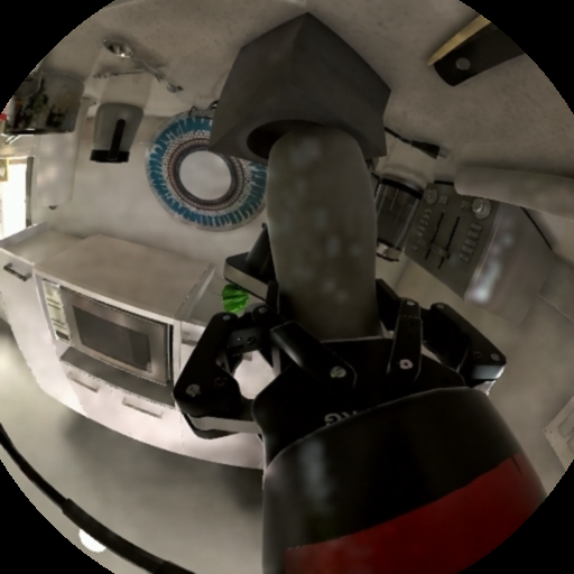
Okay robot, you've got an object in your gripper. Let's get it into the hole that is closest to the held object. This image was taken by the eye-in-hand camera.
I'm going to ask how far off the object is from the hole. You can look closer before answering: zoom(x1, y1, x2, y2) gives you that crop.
zoom(190, 50, 520, 380)
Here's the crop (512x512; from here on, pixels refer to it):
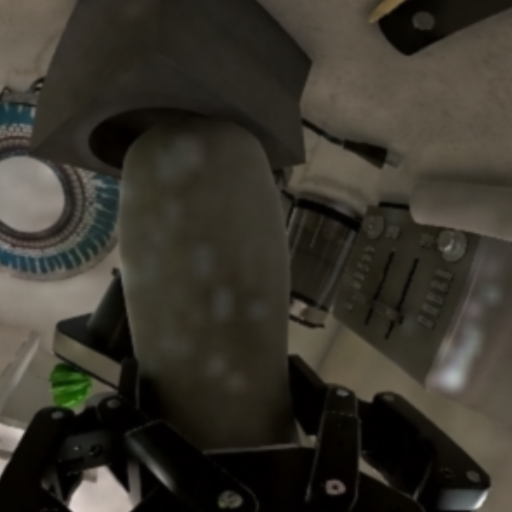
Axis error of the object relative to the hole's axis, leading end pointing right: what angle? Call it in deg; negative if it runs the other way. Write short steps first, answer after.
Leading end at (194, 163)
50 mm back along its center line: (202, 238)
If it were straight, that would be at (193, 246)
The difference has a component of 7.9 px right
At about 1.91 px/mm, that's 7.9 / 1.91 = 4.1 mm
Its back end leans asin(4.1 / 50) = 5° that way, so its leading end points left
=> -5
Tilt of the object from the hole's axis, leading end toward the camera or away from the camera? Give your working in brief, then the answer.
If it were straight, the object would be seen about 64° from end-on
It's seen about 50° from end-on
Its back end leans 64 - 50 = 14° toward the camera, so its leading end points away from the camera
=> Away
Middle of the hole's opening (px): (163, 147)
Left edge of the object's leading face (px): (125, 166)
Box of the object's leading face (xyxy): [125, 114, 262, 200]
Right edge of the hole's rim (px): (237, 151)
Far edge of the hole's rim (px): (165, 176)
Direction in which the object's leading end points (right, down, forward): [-0.03, -0.99, 0.13]
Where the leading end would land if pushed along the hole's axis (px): (194, 147)
